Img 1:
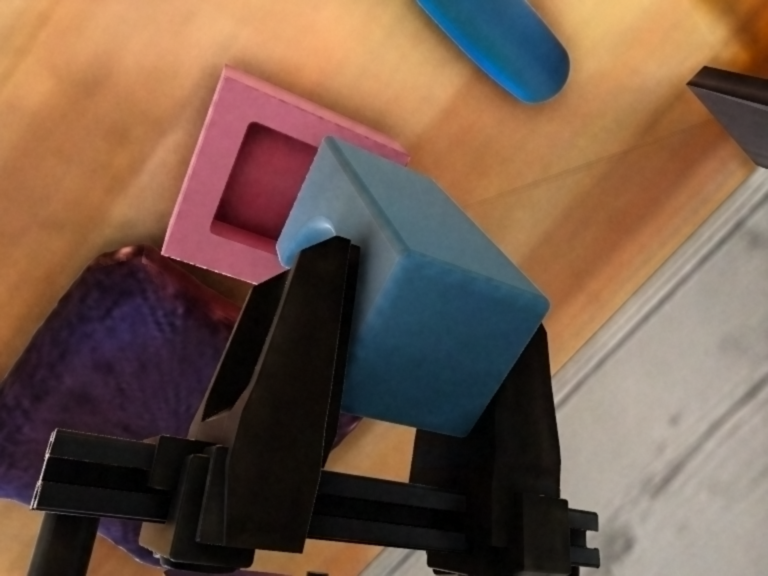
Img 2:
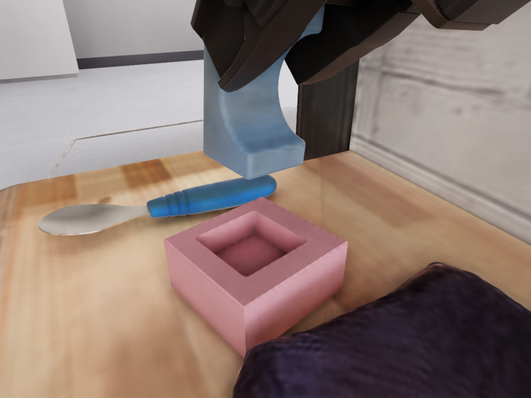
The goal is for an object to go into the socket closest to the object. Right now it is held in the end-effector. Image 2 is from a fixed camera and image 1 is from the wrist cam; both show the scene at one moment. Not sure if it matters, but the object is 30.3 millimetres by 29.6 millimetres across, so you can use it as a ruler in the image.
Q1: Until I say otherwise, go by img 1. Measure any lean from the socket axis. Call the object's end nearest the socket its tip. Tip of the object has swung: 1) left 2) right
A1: 1
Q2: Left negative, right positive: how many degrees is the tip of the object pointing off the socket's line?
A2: -2°
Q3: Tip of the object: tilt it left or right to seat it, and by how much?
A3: Right by 2°
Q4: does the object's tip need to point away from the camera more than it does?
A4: yes
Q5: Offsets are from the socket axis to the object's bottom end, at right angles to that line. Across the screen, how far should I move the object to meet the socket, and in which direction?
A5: 15.4 mm to the left
